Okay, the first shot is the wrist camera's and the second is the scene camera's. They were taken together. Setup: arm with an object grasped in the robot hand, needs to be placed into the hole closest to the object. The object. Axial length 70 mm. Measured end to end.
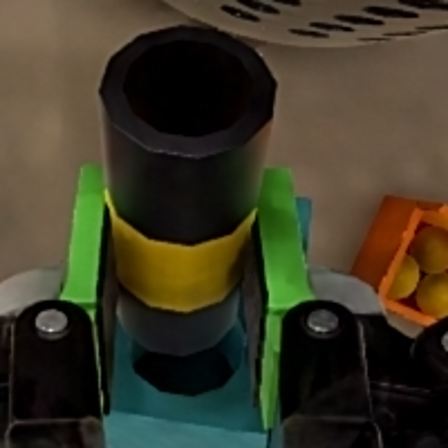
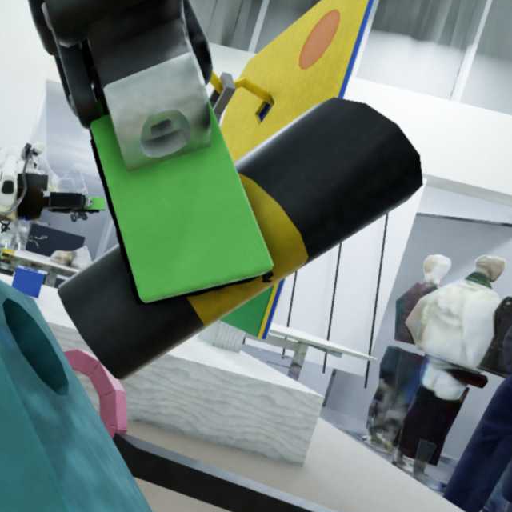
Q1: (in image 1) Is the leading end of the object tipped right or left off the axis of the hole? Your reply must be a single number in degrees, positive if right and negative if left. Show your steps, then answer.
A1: Leading end at (176, 301)
50 mm back along its center line: (184, 165)
If it were straight, that would be at (182, 163)
The difference has a component of 2.0 px right
At about 6.01 px/mm, that's 2.0 / 6.01 = 0.3 mm
Its back end leans asin(0.3 / 50) = 0° that way
Answer: 0
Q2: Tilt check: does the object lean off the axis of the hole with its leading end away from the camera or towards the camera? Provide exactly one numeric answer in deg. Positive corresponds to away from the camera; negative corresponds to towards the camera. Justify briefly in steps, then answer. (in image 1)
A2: If it were straight, the object would be seen about 27° from end-on
It's seen about 27° from end-on
Its back end leans 27 - 27 = 0°
Answer: 0
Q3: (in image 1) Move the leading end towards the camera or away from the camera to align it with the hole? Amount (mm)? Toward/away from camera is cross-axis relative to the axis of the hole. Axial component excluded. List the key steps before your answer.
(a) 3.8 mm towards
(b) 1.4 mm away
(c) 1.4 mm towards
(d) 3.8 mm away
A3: Image 1: leading end at (176, 301), hole at (185, 341)
Image 2: leading end at (89, 331), hole at (36, 345)
Let g be the gap along the axis, d the offset away from image 1's camera, and s the offset to the right in image 1
s ≈ -2.5 mm
In image 1 it looks 8.6 mm out along the axis: 0.42 g + 0.91 d + 0.01 s = 8.6
In image 2 it looks 12.3 mm out along the axis: 0.97 g - 0.05 d - 0.26 s = 12.3
Solving: g = 12.2 mm, d = 3.8 mm
Answer: a
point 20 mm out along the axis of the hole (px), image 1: (188, 301)
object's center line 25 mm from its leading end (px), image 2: (178, 272)
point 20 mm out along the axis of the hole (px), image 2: (105, 299)
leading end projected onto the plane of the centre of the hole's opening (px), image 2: (47, 358)
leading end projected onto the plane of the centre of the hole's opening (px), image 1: (175, 325)
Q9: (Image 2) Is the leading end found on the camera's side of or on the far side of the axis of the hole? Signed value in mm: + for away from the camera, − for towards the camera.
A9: 1.8
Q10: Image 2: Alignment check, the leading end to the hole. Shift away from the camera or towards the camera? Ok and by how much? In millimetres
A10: 1.8 mm towards
